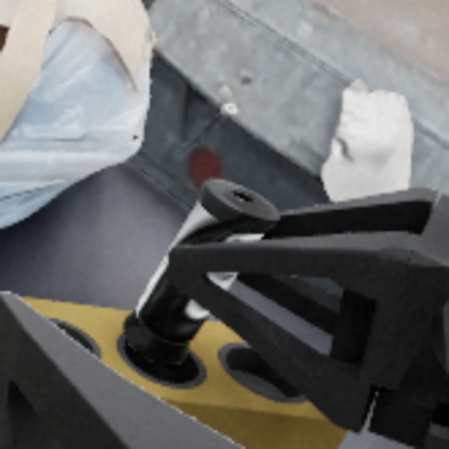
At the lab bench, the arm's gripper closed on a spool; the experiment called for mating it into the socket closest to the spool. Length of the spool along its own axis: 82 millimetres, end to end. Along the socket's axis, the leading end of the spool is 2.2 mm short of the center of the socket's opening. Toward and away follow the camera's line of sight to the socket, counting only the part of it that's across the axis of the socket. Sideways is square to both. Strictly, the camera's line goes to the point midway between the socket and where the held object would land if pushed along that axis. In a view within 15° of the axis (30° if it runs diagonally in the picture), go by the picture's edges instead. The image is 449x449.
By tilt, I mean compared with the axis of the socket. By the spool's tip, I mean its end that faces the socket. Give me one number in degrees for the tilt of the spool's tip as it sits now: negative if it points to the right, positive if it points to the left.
+8°

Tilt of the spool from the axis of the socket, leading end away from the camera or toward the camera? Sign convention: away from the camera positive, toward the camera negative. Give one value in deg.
2
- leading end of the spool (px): (152, 342)
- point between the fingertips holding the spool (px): (182, 250)
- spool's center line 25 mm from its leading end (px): (177, 302)
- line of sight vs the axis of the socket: 56 degrees
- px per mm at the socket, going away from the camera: 1.3
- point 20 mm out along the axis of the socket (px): (174, 322)
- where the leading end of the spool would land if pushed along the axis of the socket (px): (150, 346)
